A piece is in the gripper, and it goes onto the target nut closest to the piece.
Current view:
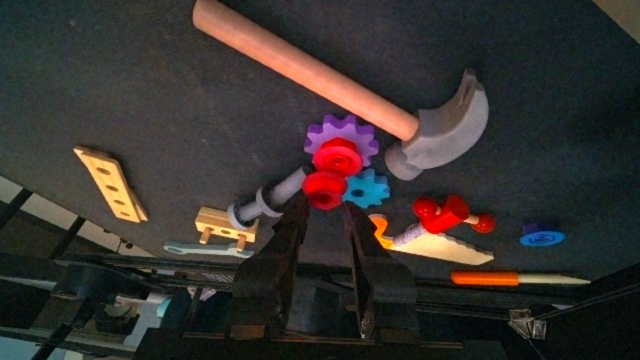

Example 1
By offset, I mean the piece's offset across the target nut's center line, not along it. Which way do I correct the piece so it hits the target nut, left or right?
right

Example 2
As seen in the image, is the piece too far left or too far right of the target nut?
Too far left

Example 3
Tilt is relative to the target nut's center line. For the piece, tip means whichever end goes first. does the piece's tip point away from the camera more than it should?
yes

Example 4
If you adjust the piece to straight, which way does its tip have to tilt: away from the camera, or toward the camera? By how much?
Toward the camera, 6 degrees

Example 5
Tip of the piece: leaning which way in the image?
Left

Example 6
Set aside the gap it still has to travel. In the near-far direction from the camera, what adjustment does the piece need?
Move it nearer the camera.

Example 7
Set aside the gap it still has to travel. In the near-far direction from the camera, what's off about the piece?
It's too far from the camera.
